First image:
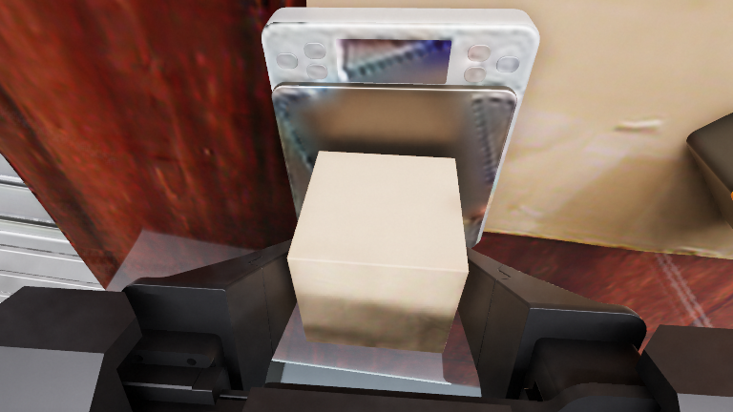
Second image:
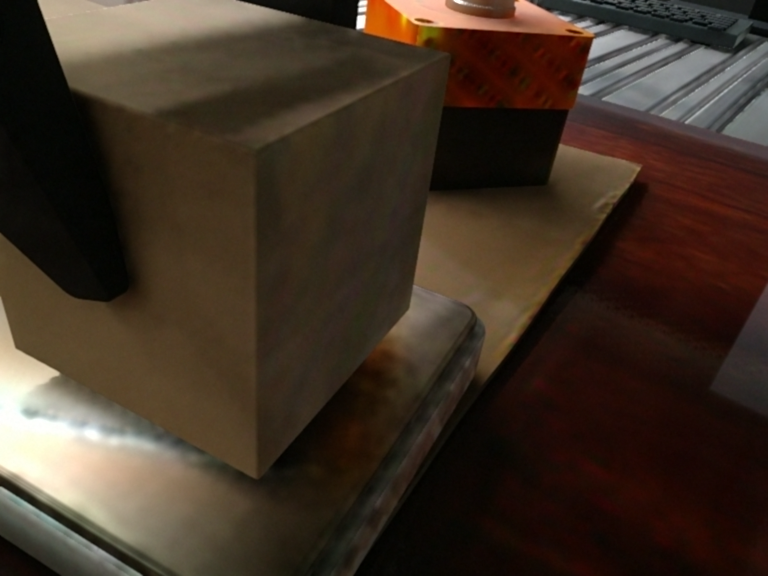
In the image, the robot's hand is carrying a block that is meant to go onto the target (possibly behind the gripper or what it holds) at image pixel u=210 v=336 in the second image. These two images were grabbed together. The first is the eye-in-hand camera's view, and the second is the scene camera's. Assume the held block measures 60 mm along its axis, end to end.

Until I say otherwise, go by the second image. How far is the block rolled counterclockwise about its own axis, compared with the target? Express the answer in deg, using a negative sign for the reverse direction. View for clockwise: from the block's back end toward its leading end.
-1

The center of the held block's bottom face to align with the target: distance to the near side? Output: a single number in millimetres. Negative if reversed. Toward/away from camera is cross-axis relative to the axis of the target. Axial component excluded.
-6

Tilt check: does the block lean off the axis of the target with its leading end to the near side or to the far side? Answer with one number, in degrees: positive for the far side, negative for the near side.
1

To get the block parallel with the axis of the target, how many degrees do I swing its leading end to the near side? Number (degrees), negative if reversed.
1

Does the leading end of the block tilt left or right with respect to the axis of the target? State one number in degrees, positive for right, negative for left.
1

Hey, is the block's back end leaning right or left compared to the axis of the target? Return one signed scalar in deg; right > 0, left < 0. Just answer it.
-1

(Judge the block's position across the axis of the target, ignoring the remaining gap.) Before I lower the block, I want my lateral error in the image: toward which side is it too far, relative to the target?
The right.

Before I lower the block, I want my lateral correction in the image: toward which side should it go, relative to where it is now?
The left.
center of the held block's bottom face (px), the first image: [384, 203]
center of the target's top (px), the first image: [389, 182]
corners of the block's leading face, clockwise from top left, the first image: [318, 150], [455, 157], [437, 246], [328, 238]
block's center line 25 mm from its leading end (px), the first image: [380, 242]
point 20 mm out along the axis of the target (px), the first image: [387, 211]
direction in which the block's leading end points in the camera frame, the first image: [0.09, -0.70, 0.71]
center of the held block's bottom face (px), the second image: [229, 327]
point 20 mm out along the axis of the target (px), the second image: [208, 263]
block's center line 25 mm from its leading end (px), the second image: [226, 228]
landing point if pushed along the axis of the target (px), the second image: [230, 352]
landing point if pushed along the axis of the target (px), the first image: [384, 193]
